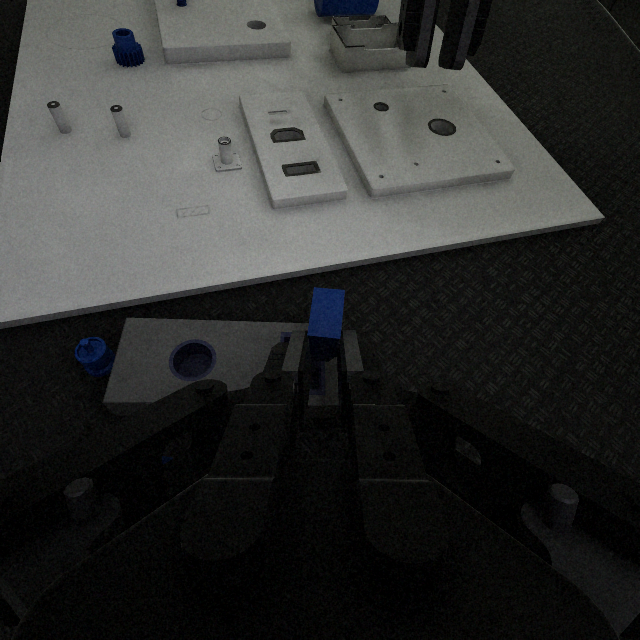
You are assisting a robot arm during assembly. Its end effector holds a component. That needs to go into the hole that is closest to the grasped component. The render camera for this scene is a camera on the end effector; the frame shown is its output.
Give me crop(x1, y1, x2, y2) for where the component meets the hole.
crop(260, 280, 410, 430)
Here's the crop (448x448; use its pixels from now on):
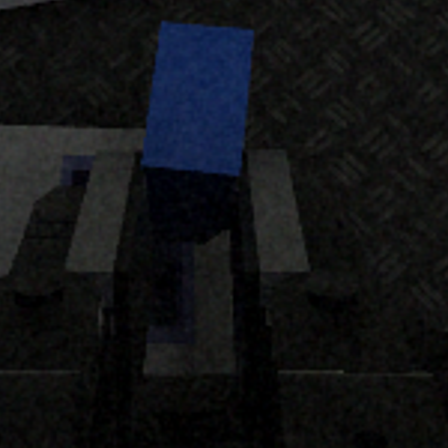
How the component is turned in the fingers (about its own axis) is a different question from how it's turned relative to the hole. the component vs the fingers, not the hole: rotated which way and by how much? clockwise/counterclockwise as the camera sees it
clockwise, 6°
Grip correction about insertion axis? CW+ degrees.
-6°
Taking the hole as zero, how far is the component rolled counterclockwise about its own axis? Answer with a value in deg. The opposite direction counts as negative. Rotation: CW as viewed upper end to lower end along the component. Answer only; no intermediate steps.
-7
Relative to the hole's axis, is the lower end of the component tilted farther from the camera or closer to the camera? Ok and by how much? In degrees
4° farther
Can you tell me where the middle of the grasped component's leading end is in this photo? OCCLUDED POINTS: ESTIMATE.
x=197, y=189
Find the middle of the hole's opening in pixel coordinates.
x=126, y=245
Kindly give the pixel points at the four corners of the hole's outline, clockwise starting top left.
x=72, y=169, x=180, y=172, x=183, y=326, x=67, y=324
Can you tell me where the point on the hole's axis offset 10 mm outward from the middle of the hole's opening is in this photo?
x=129, y=216
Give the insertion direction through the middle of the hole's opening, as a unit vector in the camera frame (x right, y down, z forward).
[-0.08, 0.52, 0.85]
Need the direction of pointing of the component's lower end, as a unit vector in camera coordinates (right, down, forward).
[0.01, 0.48, 0.88]
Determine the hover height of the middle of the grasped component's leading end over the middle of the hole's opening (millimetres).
20.0
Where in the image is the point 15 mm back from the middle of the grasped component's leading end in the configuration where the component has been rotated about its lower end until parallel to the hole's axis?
x=208, y=136
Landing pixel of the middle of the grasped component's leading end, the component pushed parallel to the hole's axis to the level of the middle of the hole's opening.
x=185, y=249
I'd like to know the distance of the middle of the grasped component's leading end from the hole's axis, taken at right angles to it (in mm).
9.4
